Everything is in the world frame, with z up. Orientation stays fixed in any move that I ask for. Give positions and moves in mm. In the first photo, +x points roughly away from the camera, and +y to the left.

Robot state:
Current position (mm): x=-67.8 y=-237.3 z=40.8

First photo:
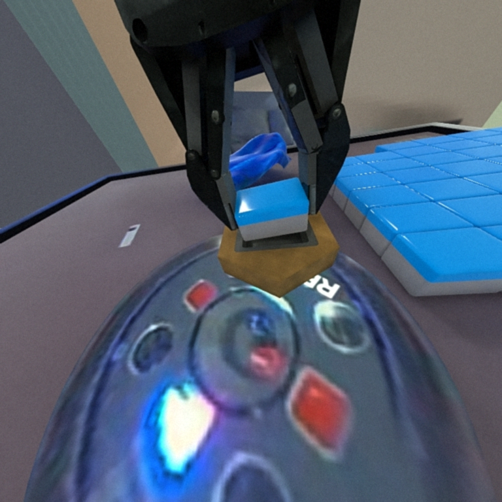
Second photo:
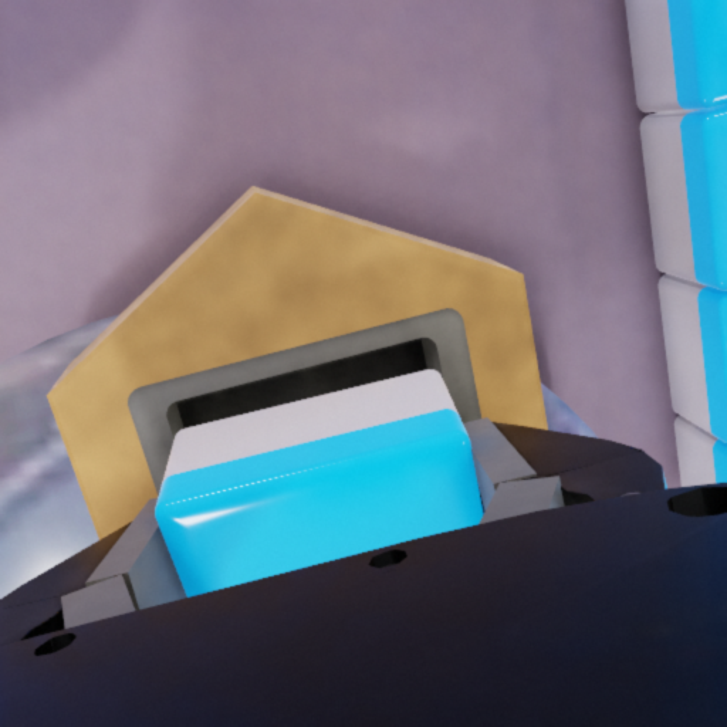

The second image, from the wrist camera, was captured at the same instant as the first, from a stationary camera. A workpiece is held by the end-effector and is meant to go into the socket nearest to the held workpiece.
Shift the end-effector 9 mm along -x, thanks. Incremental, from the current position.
x=-9.0 y=0.0 z=0.0
